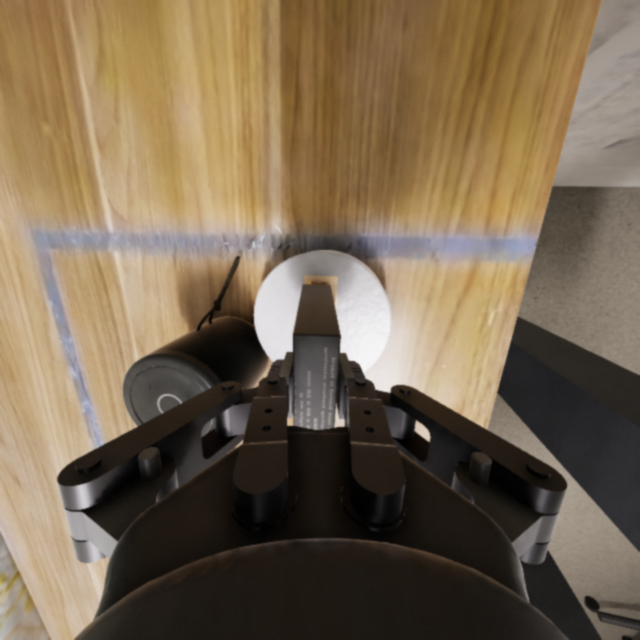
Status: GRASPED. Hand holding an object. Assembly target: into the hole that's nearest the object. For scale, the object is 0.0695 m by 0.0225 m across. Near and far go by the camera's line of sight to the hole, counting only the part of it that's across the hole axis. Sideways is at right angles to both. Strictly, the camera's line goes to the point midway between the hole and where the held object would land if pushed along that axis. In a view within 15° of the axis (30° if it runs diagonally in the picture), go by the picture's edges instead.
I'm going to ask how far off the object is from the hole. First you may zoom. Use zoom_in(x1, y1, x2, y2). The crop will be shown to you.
zoom_in(190, 260, 370, 440)
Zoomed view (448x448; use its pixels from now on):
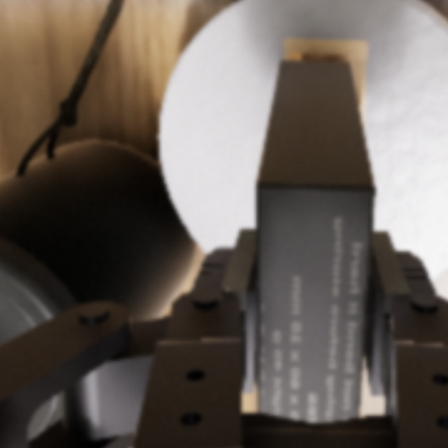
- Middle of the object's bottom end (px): (312, 161)
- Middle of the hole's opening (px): (323, 157)
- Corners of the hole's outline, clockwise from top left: (289, 52), (362, 55), (355, 254), (289, 248)
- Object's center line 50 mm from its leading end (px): (311, 236)
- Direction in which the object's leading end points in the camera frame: [-0.01, -0.38, 0.93]

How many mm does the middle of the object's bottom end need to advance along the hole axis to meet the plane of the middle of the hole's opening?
Unclear at this size: about 0 to 22 mm. A closer look would settle it.
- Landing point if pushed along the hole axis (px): (314, 156)
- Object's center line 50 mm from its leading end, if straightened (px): (280, 219)
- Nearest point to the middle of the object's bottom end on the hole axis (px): (321, 162)

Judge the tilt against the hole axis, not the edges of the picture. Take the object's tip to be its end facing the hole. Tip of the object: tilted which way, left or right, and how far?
11° to the left

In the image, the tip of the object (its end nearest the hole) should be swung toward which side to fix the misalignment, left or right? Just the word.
right

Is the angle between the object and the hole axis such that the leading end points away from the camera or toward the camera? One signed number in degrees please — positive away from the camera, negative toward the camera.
-1
